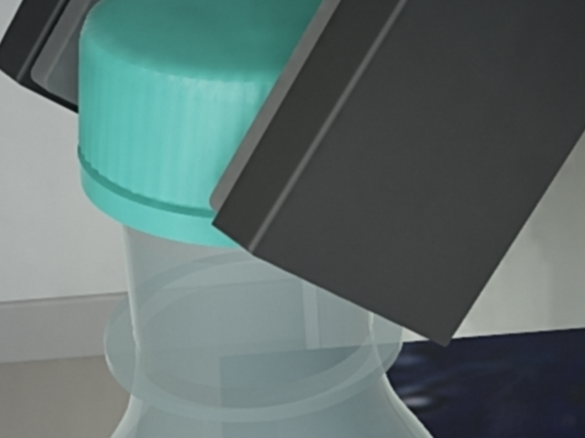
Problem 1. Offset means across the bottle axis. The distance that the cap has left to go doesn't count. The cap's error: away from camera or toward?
Away from the camera.
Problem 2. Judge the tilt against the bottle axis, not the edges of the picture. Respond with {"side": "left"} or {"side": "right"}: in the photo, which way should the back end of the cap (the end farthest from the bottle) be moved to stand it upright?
{"side": "left"}
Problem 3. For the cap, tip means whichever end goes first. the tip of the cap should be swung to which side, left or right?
right
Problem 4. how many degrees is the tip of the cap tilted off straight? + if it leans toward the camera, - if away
+3°
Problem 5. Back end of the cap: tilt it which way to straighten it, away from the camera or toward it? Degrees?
Toward the camera, 3°
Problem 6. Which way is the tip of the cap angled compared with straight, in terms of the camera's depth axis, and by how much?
Toward the camera, 3°
